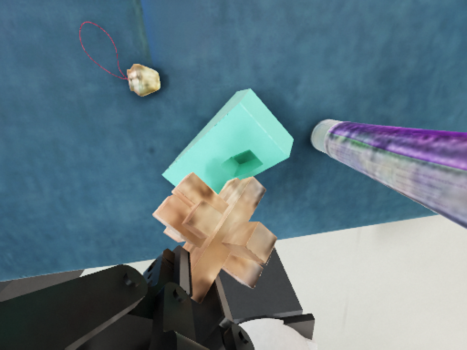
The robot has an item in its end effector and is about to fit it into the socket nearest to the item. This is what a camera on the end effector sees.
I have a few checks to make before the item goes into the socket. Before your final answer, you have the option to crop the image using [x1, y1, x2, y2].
[170, 130, 340, 300]
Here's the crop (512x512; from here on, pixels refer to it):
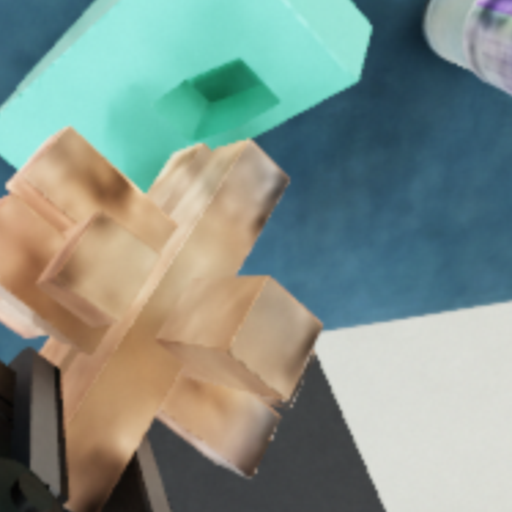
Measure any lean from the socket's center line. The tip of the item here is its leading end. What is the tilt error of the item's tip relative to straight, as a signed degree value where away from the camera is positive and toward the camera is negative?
-14.8°
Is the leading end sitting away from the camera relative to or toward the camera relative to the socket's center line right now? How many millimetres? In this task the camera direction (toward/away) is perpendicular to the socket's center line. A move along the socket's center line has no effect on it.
6 mm away
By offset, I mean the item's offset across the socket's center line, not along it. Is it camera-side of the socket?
No.
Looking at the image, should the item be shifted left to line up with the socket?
Yes
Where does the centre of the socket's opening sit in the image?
(212, 103)
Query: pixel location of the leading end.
(229, 163)
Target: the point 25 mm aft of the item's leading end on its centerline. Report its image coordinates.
(172, 252)
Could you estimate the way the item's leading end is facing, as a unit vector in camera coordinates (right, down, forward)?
[0.50, -0.72, 0.48]
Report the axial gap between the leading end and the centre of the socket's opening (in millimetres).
9
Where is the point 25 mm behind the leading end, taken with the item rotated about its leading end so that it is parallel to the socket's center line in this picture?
(193, 247)
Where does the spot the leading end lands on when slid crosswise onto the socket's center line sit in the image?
(200, 128)
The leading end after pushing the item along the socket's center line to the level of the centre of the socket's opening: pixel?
(240, 137)
